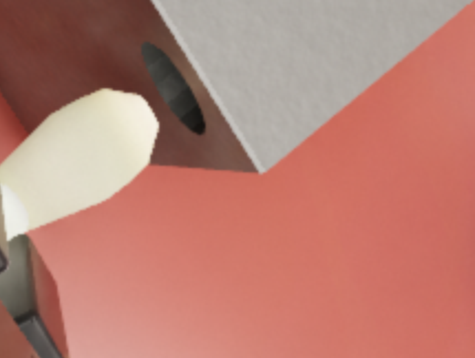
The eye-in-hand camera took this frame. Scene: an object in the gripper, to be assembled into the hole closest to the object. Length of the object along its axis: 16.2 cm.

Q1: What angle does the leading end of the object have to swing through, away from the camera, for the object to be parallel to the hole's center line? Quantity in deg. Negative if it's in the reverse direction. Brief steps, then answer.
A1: Leading end at (148, 111)
10 mm back along its center line: (70, 162)
If it were straight, that would be at (78, 166)
The difference has a component of 4.8 px farther from the camera
At about 3.0 px/mm, that's 4.8 / 3.0 = 1.6 mm
Its back end leans asin(1.6 / 10) = 9° that way, so its leading end points closer to the camera
So: 9
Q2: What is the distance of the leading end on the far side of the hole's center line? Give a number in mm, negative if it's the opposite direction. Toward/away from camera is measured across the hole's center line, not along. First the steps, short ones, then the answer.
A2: Leading end at (148, 111), hole at (173, 88)
Gap along the axis ≈ 3.8 mm
Pushed straight in, it lands at (174, 90)
Its miss has a component of 0.5 px farther from the camera
Scale that way ≈ 3.69 px/mm
Offset = 0.5 / 3.69 = 0.1 mm
So: 0.1
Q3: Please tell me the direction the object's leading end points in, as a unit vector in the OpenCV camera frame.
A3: [0.84, -0.54, 0.10]
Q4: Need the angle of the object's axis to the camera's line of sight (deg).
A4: 77
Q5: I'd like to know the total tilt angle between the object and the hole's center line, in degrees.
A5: 10
